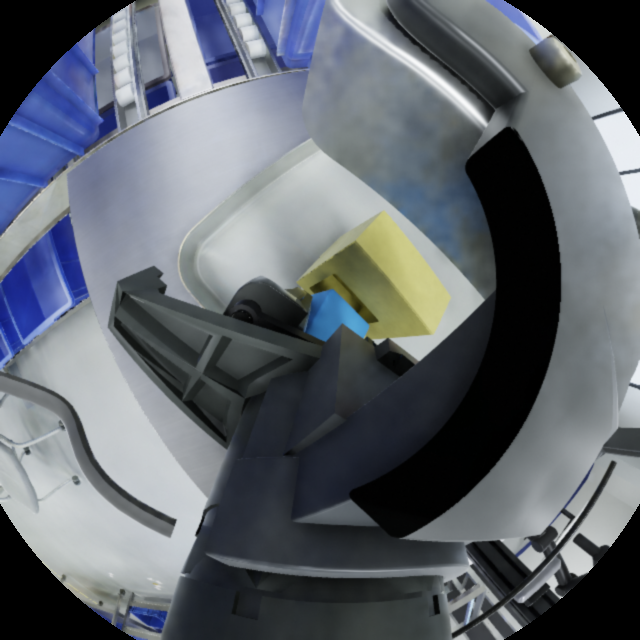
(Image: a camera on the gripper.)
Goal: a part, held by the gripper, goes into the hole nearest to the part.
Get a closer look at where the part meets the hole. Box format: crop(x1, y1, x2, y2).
crop(250, 230, 390, 370)
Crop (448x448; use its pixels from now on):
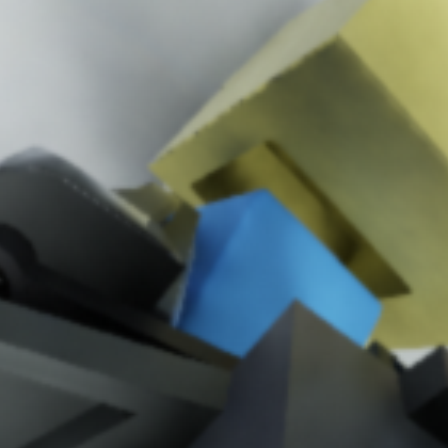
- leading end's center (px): (273, 257)
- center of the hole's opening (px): (294, 235)
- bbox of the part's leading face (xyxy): [167, 183, 387, 313]
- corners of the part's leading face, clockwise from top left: (167, 212), (266, 183), (387, 305), (279, 313)
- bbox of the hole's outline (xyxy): [187, 137, 415, 310]
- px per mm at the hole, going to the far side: 2.2
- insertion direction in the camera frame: [0.59, -0.72, 0.36]
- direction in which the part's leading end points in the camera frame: [0.47, -0.79, 0.39]
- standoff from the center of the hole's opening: 6.8 mm
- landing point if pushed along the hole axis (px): (292, 234)
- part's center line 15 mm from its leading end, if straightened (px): (231, 309)
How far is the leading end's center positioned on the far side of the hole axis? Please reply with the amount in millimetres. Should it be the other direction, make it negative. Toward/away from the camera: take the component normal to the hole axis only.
0.2
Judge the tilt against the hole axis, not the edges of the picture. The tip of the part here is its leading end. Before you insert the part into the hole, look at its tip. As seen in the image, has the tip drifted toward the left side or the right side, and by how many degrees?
The left side, 8 degrees
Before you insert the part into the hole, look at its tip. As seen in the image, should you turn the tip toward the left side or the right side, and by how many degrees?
The right side, 8 degrees
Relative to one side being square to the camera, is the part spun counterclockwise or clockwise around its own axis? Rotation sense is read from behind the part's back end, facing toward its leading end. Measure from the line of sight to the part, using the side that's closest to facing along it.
clockwise
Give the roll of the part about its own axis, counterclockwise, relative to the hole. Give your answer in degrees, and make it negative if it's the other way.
-9
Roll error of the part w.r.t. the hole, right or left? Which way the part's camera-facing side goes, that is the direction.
right
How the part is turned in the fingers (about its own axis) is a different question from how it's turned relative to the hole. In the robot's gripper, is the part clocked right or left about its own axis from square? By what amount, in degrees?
right, 15°
